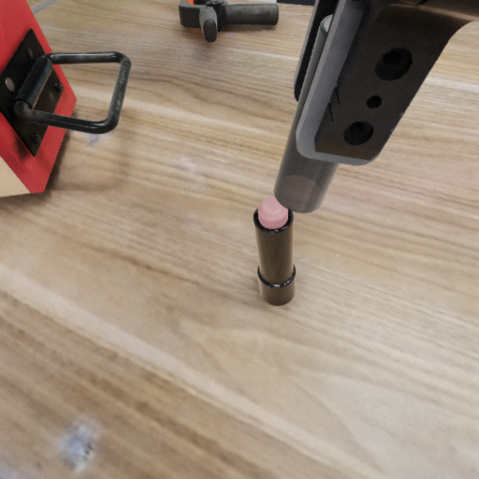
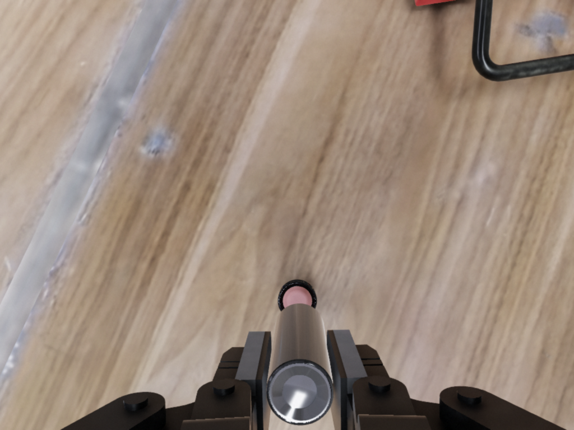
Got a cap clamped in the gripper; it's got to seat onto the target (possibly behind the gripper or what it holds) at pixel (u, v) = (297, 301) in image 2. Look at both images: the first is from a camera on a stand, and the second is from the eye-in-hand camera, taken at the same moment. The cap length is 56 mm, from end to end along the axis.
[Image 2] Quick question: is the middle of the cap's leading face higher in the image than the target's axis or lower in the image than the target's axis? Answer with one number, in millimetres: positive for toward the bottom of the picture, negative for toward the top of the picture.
+9.7
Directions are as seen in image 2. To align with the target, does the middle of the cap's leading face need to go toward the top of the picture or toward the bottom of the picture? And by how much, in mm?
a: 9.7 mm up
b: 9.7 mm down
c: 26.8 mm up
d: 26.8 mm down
a
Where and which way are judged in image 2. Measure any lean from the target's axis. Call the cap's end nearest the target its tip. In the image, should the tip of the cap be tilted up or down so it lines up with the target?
down
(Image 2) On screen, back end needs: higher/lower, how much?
Higher, 13°
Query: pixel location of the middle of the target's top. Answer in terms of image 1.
[272, 204]
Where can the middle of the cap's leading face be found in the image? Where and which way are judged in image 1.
[298, 193]
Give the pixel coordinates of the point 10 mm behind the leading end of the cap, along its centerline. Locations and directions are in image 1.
[306, 173]
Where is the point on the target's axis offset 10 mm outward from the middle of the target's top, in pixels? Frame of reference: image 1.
[271, 185]
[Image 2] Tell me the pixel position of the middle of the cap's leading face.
[299, 327]
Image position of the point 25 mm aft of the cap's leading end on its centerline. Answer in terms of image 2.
[299, 351]
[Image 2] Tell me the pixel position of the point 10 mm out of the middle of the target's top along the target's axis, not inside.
[297, 301]
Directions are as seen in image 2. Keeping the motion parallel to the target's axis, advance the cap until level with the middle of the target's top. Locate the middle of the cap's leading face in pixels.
[299, 326]
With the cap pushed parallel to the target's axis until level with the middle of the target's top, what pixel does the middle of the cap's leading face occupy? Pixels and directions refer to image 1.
[298, 202]
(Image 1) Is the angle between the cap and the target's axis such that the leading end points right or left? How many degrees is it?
13° left
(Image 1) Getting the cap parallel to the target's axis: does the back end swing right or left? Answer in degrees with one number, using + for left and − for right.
+13
